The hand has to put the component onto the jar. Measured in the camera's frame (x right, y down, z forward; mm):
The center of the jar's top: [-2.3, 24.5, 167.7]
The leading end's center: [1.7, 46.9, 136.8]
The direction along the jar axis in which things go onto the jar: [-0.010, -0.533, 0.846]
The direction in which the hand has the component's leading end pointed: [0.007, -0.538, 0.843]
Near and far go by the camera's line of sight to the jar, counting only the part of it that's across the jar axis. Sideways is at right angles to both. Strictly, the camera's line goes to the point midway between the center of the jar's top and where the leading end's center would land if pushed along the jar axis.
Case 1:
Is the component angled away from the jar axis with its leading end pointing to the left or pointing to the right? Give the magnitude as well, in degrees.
right, 1°
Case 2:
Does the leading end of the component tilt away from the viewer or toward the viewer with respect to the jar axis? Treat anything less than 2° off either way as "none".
none
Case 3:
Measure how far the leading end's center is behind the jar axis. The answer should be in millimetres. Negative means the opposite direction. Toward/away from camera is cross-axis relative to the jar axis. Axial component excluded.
2
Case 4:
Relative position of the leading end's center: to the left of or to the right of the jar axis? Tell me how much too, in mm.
right, 4 mm
